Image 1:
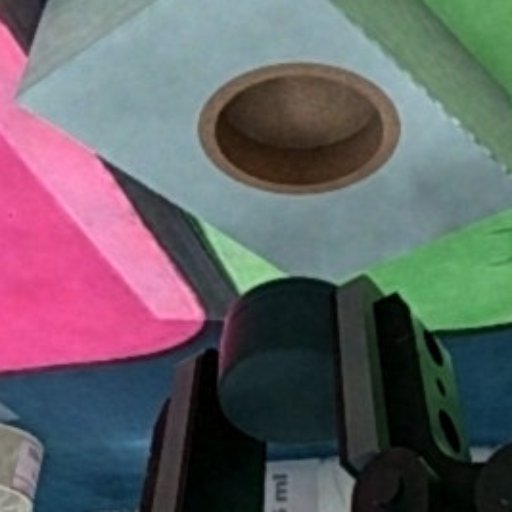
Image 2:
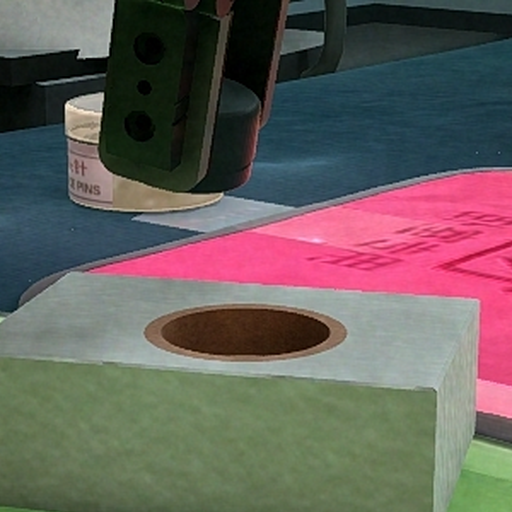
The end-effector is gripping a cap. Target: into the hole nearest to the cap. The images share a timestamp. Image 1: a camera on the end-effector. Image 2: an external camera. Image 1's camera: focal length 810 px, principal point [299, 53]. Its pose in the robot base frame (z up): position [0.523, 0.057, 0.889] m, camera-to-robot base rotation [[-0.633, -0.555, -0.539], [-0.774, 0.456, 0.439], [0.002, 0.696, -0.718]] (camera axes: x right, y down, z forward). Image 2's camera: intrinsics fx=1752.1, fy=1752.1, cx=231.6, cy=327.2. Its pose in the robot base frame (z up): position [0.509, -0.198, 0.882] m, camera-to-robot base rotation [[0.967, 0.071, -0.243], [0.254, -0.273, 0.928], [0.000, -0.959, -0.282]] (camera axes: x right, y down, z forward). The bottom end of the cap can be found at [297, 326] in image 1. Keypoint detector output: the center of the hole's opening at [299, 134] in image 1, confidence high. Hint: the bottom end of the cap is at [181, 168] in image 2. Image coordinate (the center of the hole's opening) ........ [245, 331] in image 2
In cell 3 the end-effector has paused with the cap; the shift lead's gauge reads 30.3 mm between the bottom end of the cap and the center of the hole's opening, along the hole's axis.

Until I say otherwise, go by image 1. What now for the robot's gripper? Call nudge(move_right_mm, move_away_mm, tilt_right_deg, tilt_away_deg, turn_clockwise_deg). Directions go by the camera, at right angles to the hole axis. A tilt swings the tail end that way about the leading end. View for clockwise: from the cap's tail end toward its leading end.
nudge(0.4, -23.6, 1, 14, 0)
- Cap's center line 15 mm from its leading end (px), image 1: [296, 390]
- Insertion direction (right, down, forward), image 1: [0.00, -0.70, 0.72]
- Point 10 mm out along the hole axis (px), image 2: [245, 284]
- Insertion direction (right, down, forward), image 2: [0.00, 0.96, 0.28]
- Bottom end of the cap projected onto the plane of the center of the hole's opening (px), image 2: [182, 306]
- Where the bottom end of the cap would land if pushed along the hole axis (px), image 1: [297, 201]
